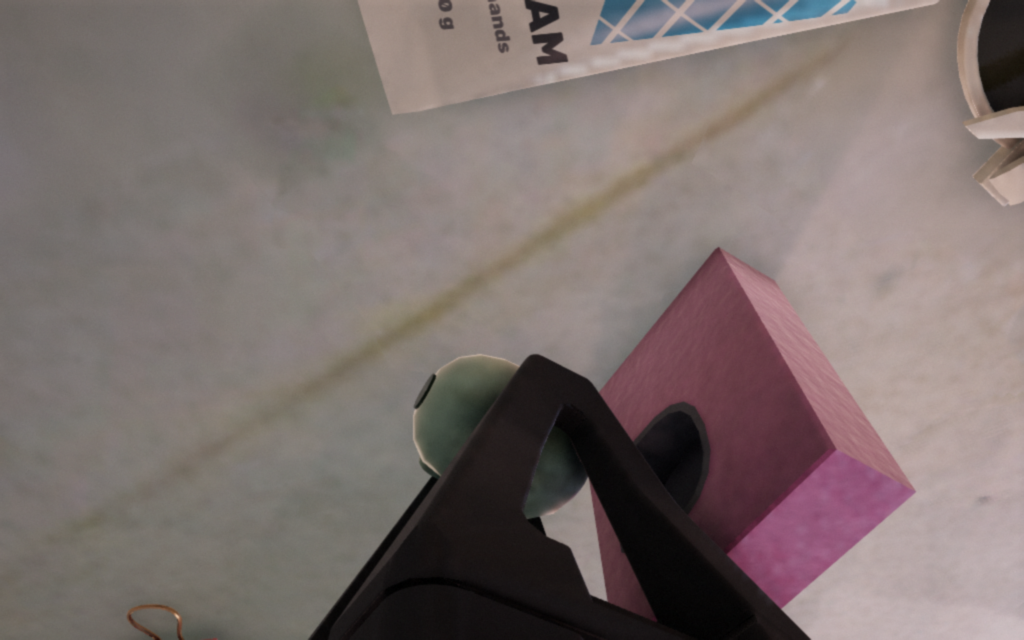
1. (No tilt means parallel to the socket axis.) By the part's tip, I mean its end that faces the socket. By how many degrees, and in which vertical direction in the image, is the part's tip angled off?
4° down
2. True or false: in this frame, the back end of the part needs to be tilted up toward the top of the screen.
False
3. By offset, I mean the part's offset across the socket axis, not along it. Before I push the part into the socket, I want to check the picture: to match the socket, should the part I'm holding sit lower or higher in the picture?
higher
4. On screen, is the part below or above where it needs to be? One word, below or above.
below
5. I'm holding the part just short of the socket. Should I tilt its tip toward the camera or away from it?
Away from the camera.
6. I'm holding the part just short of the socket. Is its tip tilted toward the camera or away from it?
Toward the camera.
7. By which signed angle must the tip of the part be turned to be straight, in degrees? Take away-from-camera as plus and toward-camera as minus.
+6°
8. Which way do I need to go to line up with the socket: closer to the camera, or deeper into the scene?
Closer to the camera.
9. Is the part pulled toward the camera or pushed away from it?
pushed
